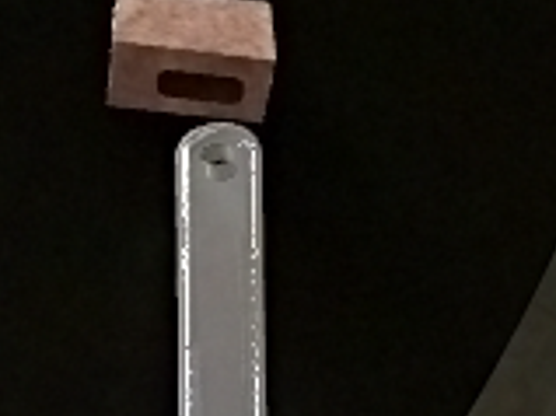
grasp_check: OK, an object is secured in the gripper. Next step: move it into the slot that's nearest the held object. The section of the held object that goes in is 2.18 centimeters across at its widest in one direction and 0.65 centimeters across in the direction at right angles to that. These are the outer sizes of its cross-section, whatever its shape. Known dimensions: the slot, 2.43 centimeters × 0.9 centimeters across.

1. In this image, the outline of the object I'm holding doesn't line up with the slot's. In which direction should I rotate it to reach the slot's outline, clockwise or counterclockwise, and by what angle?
Clockwise, 17°.
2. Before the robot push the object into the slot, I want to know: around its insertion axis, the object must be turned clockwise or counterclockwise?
Clockwise
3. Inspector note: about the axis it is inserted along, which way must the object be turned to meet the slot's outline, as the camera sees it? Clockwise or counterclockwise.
clockwise
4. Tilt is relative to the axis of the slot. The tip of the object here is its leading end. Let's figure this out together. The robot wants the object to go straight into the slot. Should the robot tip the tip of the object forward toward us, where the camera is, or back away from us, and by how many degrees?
Back away from us, 8 degrees.
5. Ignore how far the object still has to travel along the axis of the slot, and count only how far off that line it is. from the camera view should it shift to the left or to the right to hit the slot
to the left
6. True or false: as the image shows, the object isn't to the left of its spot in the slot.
True
